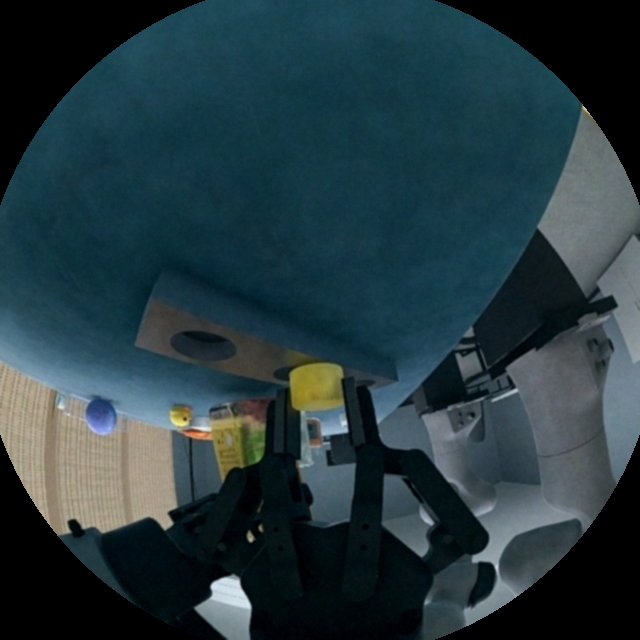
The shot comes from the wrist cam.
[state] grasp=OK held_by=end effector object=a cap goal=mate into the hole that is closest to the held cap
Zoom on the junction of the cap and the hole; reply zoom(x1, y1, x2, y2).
zoom(270, 280, 430, 440)
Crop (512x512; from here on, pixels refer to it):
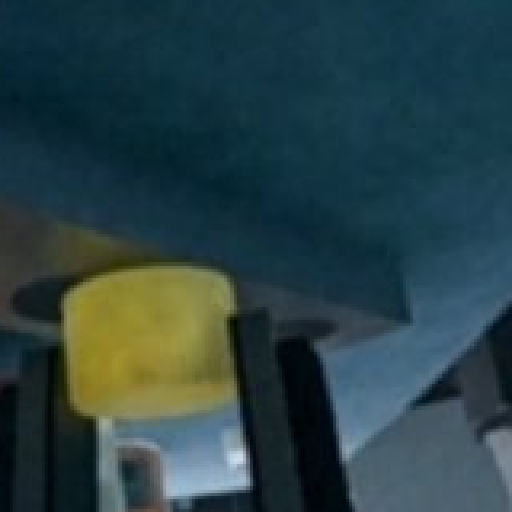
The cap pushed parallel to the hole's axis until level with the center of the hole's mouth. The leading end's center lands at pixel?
(146, 289)
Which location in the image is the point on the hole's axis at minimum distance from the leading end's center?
(94, 307)
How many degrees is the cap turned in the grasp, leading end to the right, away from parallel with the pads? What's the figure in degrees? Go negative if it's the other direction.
0
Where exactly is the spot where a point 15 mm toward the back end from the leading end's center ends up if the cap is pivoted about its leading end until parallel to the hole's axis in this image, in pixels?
(156, 377)
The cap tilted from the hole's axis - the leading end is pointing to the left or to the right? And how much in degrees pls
0°
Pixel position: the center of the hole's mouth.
(94, 300)
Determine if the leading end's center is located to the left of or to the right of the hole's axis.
Right
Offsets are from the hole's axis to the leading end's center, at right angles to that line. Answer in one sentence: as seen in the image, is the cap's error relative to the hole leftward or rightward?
Its error is rightward.
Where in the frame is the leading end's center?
(147, 296)
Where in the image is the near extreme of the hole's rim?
(88, 271)
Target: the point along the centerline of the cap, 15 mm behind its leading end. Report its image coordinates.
(156, 377)
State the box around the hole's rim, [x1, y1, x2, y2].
[8, 270, 178, 325]
